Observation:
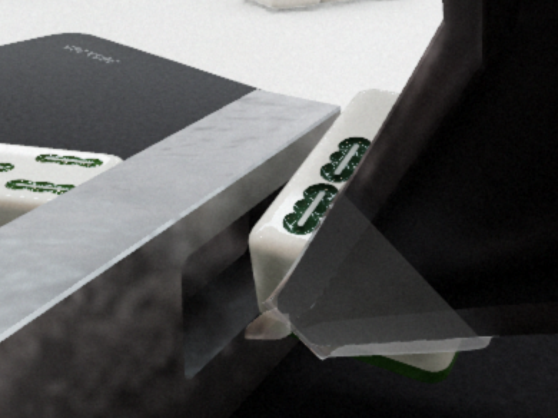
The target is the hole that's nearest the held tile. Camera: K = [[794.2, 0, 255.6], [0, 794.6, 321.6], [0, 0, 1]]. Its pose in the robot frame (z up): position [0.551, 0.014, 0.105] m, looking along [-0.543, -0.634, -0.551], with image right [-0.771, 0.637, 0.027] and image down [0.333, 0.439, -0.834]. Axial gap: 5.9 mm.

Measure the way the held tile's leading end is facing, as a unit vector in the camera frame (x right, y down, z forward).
[-0.87, -0.30, 0.39]

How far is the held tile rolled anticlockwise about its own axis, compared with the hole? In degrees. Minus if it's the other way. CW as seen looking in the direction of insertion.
16

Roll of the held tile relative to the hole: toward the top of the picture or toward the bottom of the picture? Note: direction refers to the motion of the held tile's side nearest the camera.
Down

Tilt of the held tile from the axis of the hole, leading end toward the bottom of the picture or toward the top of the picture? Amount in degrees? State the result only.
1° up

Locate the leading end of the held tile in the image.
(309, 201)

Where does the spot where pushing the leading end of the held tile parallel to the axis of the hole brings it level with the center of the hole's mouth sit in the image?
(279, 194)

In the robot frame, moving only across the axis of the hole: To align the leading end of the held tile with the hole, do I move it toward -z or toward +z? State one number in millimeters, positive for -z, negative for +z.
10.3

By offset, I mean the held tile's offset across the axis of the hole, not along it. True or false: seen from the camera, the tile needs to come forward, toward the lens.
True

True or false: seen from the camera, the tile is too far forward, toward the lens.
False

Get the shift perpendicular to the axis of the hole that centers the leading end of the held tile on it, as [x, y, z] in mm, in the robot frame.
[8.1, 3.1, -10.3]

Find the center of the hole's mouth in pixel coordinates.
(254, 264)

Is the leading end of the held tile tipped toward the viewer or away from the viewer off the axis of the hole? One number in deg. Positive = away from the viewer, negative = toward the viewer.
0
